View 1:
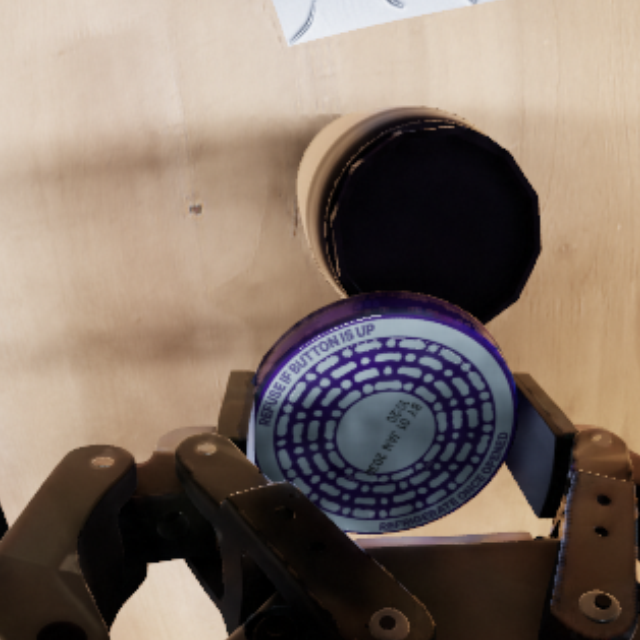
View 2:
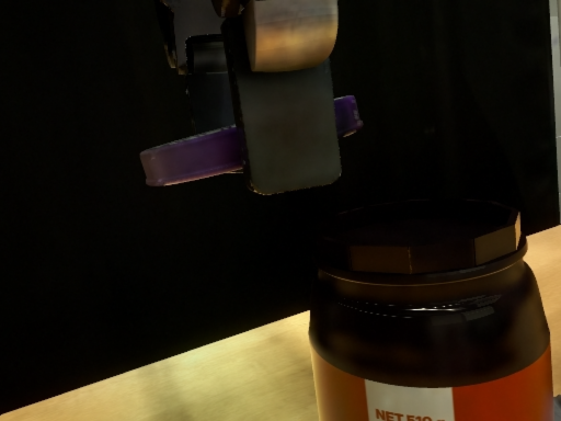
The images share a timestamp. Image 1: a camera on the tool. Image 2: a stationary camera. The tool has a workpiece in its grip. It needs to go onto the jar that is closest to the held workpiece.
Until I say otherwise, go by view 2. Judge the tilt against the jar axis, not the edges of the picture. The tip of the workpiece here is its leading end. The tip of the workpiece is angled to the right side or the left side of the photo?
It is angled to the right side.
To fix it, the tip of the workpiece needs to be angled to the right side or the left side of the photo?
It needs to be angled to the left side.
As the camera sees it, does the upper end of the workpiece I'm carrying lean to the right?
No
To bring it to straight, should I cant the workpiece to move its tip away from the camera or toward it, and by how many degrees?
Tip toward the camera, 2.8°
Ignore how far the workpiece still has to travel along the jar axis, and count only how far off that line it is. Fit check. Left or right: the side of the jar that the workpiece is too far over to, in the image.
Left
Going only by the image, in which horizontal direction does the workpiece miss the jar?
Leftward
